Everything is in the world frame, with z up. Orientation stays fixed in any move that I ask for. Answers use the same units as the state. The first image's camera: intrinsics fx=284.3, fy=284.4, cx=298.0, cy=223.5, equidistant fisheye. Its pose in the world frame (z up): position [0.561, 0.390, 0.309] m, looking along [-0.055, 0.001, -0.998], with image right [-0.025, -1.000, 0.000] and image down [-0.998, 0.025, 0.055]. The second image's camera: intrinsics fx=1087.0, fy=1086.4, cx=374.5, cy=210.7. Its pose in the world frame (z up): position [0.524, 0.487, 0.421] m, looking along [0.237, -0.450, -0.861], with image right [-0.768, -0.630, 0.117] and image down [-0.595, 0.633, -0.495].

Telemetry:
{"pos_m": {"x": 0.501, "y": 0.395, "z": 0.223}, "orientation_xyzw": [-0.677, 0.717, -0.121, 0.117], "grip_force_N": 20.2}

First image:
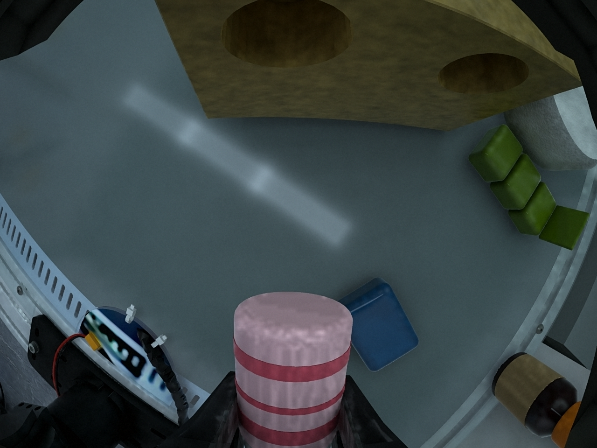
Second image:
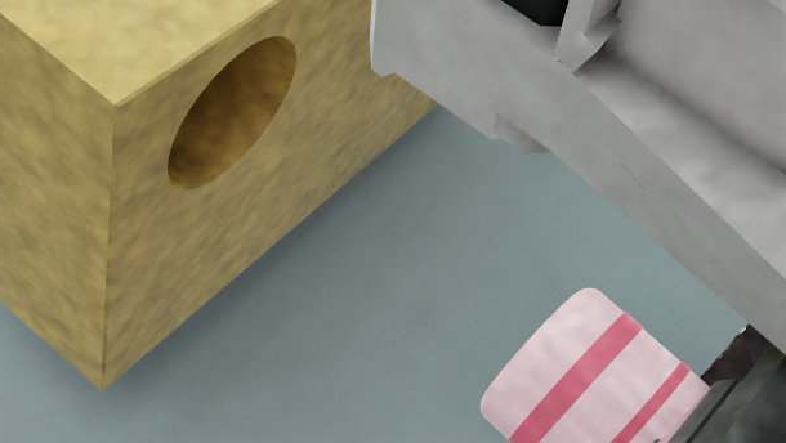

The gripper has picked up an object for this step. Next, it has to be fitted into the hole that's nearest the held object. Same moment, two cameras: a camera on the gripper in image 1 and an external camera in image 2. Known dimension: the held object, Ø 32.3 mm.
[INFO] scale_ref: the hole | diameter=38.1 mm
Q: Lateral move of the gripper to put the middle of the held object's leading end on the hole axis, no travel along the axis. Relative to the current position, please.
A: {"x": 0.000, "y": 0.000, "z": 0.000}
